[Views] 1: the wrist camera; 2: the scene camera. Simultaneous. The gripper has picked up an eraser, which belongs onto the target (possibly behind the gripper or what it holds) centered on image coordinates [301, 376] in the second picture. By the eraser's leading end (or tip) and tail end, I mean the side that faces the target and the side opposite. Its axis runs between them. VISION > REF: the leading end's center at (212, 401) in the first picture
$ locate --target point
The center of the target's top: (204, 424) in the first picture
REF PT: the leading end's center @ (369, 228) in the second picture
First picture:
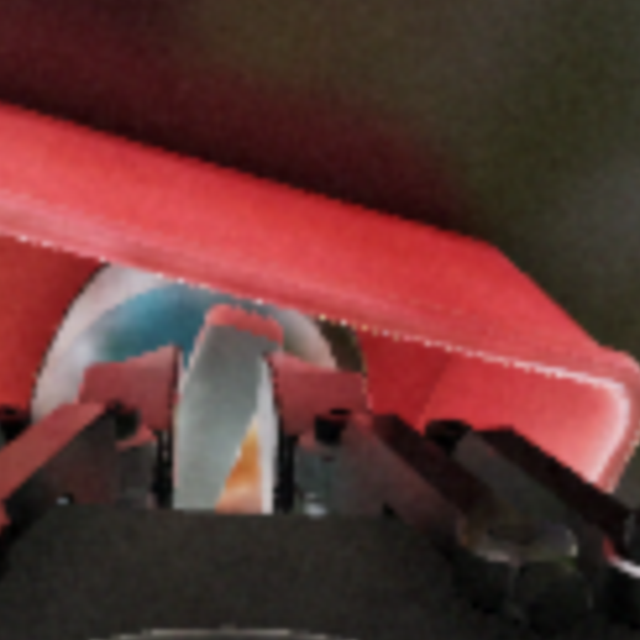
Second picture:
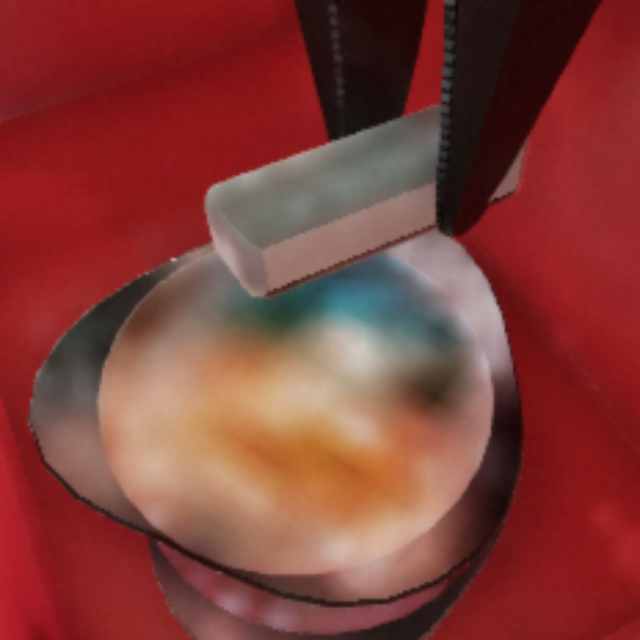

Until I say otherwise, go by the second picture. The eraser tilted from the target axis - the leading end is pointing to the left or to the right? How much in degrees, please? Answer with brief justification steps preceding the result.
Leading end at (369, 228)
10 mm back along its center line: (368, 144)
If it were straight, that would be at (378, 156)
The difference has a component of 10.4 px to the left
At about 9.52 px/mm, that's 10.4 / 9.52 = 1.1 mm
Its tail end leans asin(1.1 / 10) = 6° that way, so its leading end points to the right
=> 6 deg right
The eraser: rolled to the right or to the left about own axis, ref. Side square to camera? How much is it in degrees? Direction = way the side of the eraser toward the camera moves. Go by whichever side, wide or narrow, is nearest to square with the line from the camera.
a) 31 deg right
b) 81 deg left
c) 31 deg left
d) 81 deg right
a
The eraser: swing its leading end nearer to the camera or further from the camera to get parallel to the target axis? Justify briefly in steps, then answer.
If it were straight, the eraser would be seen about 45° from end-on
It's seen about 57° from end-on
Its tail end leans 57 - 45 = 12° further from the camera, so its leading end points nearer to the camera
=> Further
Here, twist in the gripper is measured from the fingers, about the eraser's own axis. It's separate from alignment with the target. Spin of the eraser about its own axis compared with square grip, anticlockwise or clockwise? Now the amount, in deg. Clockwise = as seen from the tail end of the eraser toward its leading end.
18 deg clockwise
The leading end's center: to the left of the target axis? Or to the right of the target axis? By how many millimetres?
7.5 mm right
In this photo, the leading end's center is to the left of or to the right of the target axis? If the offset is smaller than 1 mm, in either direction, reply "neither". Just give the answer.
Right
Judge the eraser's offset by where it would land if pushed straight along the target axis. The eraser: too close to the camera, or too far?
Too far
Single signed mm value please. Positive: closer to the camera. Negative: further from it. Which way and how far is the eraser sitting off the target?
-12.1
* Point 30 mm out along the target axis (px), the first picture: (239, 520)
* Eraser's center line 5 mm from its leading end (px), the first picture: (212, 414)
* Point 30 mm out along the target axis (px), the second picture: (297, 198)
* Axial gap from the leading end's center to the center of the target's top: 14.9 mm
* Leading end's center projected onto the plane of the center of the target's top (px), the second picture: (360, 306)
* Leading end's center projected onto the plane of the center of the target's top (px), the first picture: (196, 357)
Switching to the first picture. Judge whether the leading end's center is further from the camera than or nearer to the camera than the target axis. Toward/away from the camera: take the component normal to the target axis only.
Nearer
